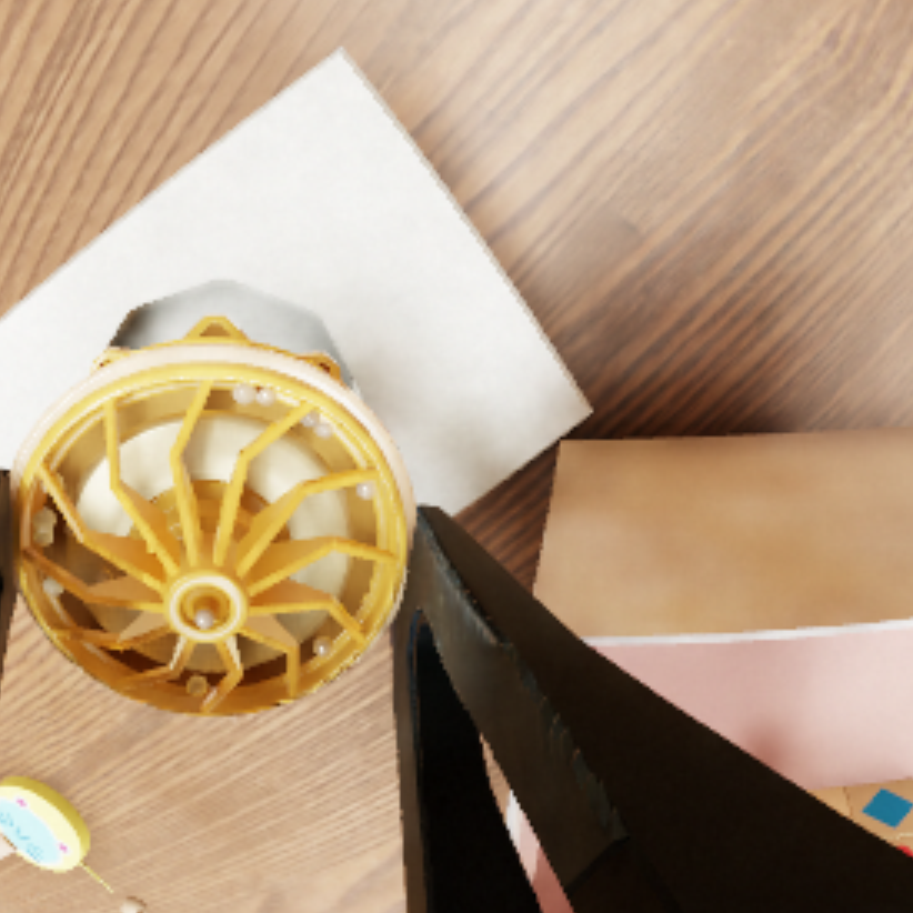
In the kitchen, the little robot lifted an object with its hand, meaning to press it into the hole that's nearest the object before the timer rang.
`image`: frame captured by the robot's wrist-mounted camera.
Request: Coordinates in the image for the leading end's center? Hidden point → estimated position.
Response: [213, 483]
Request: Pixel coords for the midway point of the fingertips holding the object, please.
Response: [211, 531]
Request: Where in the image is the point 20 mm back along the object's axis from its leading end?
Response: [207, 542]
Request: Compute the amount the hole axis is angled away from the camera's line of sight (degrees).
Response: 20°
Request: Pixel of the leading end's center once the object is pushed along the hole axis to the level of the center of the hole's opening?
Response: [218, 418]
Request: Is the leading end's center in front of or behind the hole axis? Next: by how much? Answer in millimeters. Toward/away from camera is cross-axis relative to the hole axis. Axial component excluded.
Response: 0 mm
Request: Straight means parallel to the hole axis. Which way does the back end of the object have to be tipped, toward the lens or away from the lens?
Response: Away from the lens
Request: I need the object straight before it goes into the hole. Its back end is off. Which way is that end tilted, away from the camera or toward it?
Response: Toward the camera.
